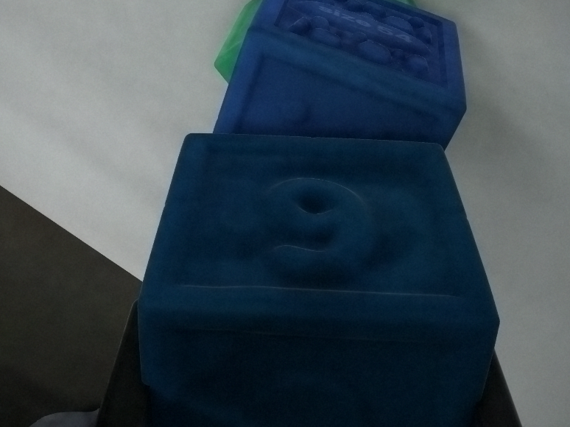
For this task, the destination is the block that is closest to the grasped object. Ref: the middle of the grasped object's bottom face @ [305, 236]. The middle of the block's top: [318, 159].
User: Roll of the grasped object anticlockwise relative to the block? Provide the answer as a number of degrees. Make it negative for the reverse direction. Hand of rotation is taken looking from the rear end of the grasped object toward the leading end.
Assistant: 16

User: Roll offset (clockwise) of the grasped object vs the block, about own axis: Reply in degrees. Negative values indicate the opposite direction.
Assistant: -16

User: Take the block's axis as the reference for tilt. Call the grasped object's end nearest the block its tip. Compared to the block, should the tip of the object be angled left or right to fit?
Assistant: Right.

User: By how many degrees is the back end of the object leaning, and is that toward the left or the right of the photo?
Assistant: 8°, toward the right.

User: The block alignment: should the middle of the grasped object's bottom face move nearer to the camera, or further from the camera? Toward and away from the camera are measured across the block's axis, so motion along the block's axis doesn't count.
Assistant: nearer

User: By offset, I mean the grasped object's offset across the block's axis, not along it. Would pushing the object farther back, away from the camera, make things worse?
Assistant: Yes

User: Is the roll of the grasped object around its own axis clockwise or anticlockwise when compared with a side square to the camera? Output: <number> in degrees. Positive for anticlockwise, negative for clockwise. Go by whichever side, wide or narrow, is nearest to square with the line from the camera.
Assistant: -4

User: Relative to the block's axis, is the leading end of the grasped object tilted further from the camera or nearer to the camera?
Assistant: further

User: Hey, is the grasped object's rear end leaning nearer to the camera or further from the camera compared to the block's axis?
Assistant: nearer

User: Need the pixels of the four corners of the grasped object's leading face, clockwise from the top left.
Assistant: [183, 128], [443, 139], [409, 329], [189, 318]

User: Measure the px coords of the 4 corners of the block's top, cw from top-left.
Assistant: [246, 25], [470, 108], [378, 273], [188, 202]

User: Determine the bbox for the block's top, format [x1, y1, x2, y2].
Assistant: [188, 25, 470, 273]

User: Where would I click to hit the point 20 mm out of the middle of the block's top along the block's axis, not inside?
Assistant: [307, 207]

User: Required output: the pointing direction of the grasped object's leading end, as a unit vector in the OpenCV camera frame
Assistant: [0.05, -0.50, 0.87]

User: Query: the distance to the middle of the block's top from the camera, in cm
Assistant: 17.9 cm

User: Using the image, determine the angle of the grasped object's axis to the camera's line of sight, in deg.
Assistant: 37 degrees

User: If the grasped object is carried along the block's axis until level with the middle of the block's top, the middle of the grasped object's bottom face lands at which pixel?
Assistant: [315, 190]

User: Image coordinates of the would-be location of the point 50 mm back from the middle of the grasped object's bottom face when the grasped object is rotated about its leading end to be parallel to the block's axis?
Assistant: [267, 415]
